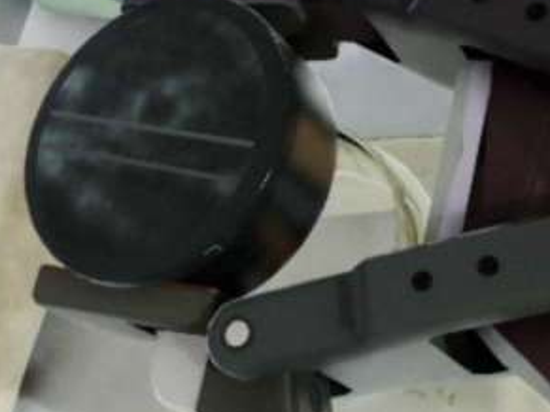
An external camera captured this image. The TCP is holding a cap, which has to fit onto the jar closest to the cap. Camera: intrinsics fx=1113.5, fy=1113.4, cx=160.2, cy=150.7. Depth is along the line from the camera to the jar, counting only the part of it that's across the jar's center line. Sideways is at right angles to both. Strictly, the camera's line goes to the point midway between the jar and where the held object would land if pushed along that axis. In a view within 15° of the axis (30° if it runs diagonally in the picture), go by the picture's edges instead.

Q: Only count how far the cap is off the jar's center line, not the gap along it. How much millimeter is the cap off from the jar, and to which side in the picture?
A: 2.0 mm to the left
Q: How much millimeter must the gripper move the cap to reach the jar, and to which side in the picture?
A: 2.0 mm to the right
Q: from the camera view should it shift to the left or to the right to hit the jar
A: to the right
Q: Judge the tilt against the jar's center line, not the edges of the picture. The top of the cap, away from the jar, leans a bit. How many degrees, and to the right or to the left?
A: 7° to the left
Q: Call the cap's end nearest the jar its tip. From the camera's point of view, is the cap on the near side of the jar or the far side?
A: The far side.
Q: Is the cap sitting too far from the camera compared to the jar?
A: Yes
